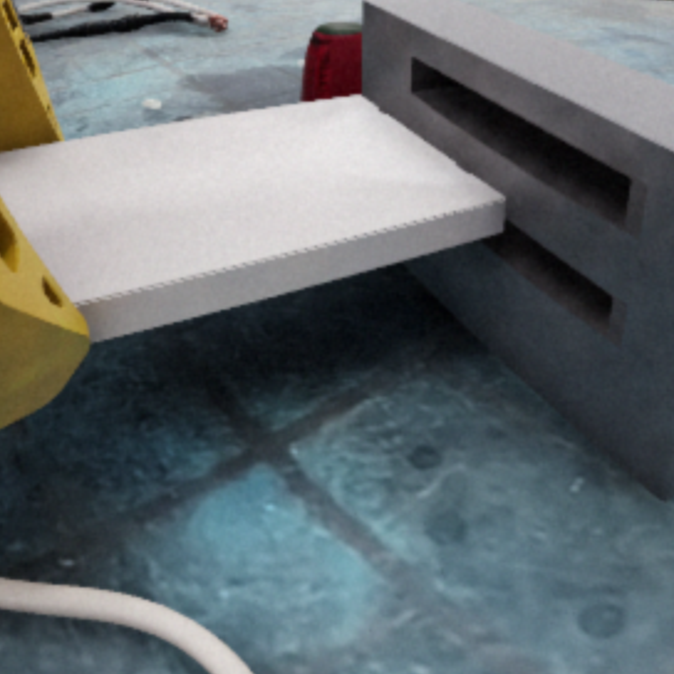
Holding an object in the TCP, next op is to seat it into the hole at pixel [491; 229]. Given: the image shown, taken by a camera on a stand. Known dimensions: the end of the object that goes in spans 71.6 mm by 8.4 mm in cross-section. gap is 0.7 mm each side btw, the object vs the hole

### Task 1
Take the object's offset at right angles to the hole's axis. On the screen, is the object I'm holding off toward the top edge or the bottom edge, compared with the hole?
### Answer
top
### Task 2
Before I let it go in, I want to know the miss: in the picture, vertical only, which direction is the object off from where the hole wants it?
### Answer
Up
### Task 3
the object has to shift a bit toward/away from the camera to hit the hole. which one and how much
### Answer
toward, 23.2 mm
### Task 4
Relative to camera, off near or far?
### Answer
Far
